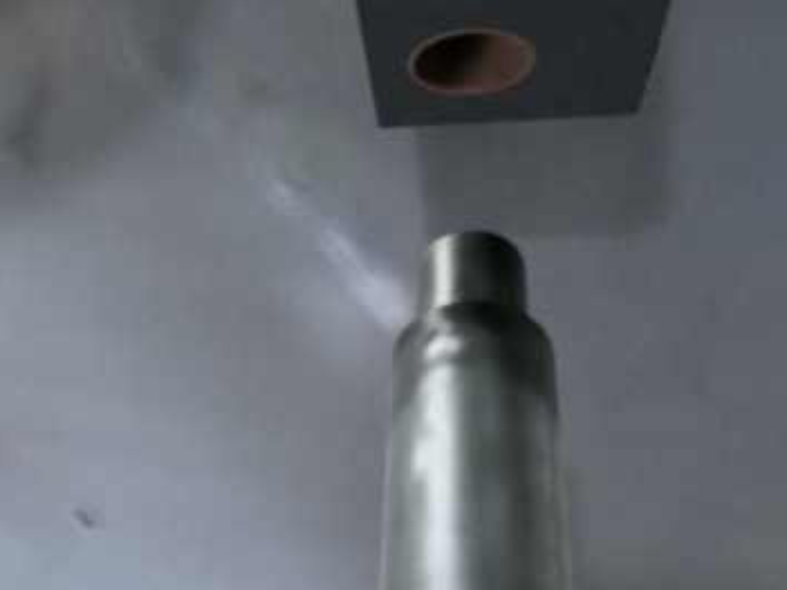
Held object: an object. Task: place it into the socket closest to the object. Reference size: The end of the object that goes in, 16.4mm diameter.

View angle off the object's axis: 39.8°

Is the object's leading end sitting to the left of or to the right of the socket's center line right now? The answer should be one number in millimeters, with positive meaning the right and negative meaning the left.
-0.1

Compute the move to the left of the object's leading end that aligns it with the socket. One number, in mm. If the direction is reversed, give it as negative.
-0.1
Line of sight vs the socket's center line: 61.7°
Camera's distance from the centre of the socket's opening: 19.0 cm
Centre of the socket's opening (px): [470, 63]

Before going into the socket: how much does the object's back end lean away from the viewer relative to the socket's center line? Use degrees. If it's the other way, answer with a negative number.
-31.4

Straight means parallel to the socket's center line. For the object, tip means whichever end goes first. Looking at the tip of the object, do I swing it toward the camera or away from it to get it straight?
Toward
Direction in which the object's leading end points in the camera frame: [0.07, -0.80, 0.60]
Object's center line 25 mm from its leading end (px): [472, 393]

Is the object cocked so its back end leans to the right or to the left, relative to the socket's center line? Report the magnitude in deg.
0.4° right
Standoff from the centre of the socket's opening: 32.8 mm
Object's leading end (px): [470, 274]
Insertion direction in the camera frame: [0.01, -0.99, 0.10]
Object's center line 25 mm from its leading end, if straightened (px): [471, 437]
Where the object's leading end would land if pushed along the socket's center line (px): [470, 68]
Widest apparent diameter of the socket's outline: 115 px
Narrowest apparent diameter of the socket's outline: 58 px
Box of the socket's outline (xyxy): [413, 32, 528, 91]
